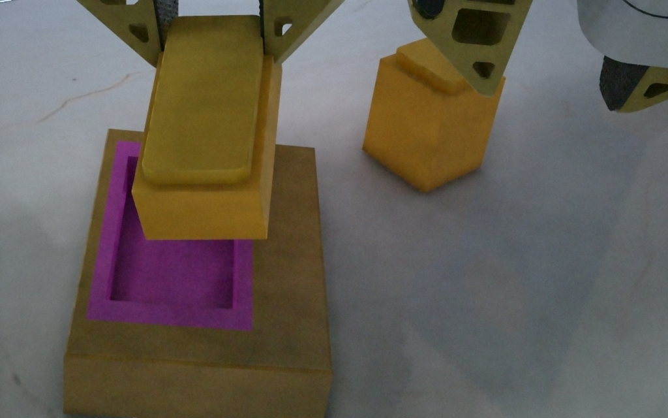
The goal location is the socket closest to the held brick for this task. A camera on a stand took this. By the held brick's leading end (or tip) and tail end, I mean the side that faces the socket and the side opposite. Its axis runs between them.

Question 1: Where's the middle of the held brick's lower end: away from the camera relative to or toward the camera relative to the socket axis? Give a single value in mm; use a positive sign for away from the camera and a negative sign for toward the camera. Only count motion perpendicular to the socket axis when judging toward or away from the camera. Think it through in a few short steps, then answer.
Leading end at [218, 149], socket at [178, 226]
Gap along the axis ≈ 26.3 mm
Pushed straight in, it lands at [210, 223]
Its miss has a component of 5.9 px away from the camera
Scale that way ≈ 2.13 px/mm
Offset = 5.9 / 2.13 = 2.8 mm
=> +2.8

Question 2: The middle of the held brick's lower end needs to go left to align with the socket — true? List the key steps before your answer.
Leading end at [218, 149], socket at [178, 226]
Gap along the axis ≈ 26.3 mm
Pushed straight in, it lands at [210, 223]
Its miss has a component of 31.8 px right
Scale that way ≈ 3.46 px/mm
Offset = 31.8 / 3.46 = 9.2 mm
=> yes

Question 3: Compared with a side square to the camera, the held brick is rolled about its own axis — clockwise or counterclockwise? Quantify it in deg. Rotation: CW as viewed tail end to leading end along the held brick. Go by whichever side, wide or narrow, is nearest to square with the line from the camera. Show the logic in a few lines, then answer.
Across its leading end, its midline runs from [162, 150] to [275, 149]
Square to the camera, that would run from [161, 160] to [274, 139]
So it's rolled about 14° clockwise
=> clockwise, 14°

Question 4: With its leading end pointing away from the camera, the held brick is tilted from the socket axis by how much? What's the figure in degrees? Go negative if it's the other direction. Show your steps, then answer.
If it were straight, the held brick would be seen about 56° from end-on
It's seen about 44° from end-on
Its tail end leans 56 - 44 = 12° toward the camera, so its leading end points away from the camera
=> +12

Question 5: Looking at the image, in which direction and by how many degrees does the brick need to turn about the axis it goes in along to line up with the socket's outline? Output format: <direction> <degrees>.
counterclockwise 5

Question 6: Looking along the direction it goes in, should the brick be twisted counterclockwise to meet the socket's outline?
Yes.

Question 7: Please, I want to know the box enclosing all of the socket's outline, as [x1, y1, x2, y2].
[105, 155, 239, 309]

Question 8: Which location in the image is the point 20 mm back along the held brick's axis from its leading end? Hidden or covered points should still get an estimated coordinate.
[208, 98]

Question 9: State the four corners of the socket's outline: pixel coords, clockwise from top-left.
[128, 155], [239, 166], [236, 309], [105, 299]

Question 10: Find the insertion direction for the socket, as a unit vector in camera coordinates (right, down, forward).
[-0.15, 0.79, 0.59]
